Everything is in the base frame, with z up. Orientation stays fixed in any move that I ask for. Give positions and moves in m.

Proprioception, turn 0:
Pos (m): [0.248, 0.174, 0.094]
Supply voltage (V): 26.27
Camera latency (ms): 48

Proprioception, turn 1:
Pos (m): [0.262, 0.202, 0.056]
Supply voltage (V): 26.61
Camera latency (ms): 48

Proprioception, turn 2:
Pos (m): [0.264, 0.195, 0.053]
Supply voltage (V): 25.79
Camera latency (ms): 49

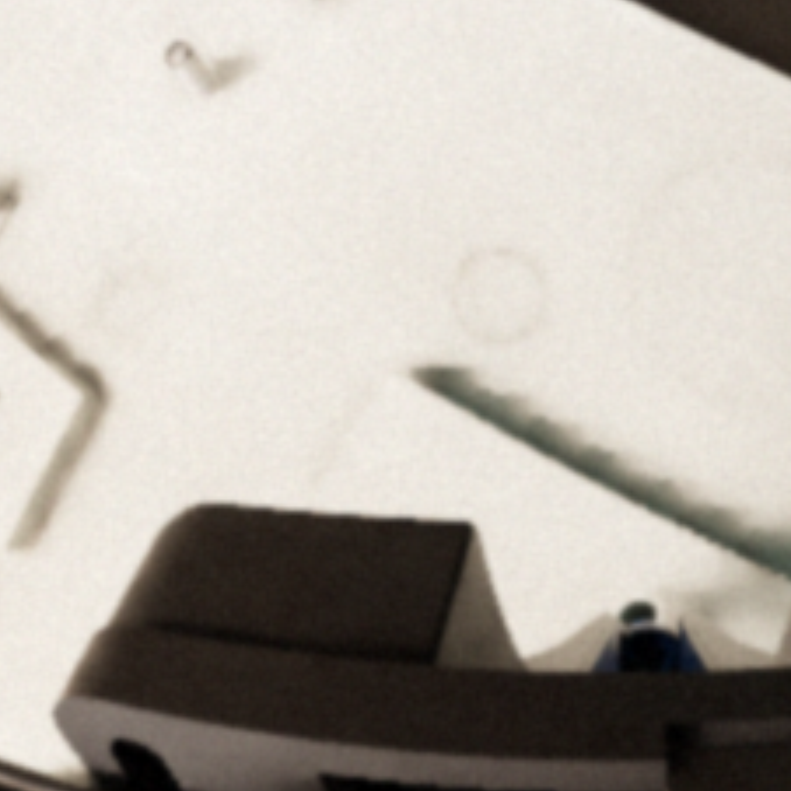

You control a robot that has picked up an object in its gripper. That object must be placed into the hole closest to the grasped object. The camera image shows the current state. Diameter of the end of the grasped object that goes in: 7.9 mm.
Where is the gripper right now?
[0.264, 0.195, 0.053]
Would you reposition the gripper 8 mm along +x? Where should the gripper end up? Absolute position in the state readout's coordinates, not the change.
[0.272, 0.195, 0.053]
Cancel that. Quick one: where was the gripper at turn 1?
[0.262, 0.202, 0.056]
